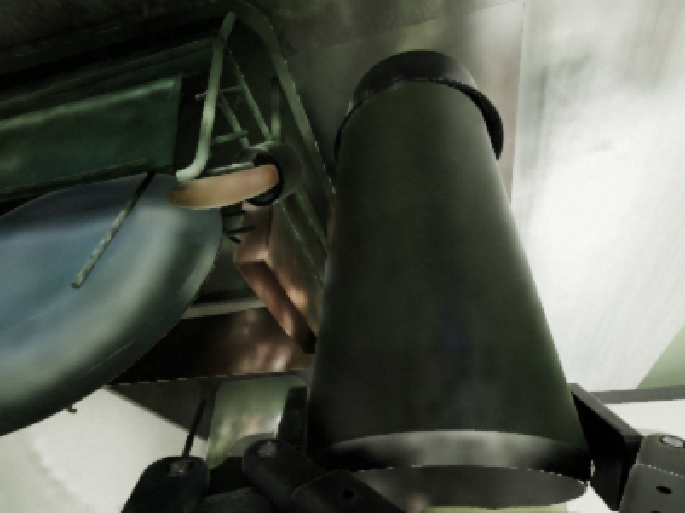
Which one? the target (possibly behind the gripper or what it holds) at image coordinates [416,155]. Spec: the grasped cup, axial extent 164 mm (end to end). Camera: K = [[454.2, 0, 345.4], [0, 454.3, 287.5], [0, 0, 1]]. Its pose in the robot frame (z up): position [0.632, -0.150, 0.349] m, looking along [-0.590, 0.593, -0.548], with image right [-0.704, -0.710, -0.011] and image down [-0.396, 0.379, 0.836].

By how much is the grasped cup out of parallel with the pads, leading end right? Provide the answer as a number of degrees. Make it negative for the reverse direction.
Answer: 2

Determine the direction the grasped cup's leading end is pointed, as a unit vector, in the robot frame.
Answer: [-0.02, 0.01, -1.00]

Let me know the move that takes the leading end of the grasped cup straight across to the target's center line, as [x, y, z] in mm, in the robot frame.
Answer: [-8.7, 3.3, 0.0]

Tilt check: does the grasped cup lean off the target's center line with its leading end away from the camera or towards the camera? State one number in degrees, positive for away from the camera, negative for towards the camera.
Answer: 1

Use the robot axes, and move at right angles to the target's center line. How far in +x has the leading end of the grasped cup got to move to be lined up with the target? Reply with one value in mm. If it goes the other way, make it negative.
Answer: -8.7

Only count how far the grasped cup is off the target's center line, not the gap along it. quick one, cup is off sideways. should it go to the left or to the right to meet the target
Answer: to the right

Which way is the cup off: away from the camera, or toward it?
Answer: toward

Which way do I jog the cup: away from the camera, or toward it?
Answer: away

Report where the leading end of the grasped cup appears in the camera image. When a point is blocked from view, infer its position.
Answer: (412, 147)

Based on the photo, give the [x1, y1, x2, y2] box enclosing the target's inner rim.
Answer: [337, 82, 498, 210]

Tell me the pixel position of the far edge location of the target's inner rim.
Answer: (422, 209)

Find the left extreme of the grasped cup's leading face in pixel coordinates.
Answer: (342, 158)

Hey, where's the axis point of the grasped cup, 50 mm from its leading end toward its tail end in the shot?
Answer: (419, 223)

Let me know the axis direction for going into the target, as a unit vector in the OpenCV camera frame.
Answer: [0.01, -0.84, 0.55]

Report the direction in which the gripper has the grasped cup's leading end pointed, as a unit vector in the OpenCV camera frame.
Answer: [0.02, -0.82, 0.57]

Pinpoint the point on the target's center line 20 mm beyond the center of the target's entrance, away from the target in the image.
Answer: (419, 183)

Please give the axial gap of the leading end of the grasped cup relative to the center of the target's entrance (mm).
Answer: 4.4 mm

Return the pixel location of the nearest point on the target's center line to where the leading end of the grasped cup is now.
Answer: (417, 161)

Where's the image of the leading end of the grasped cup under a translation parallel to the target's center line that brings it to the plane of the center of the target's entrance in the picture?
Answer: (411, 142)
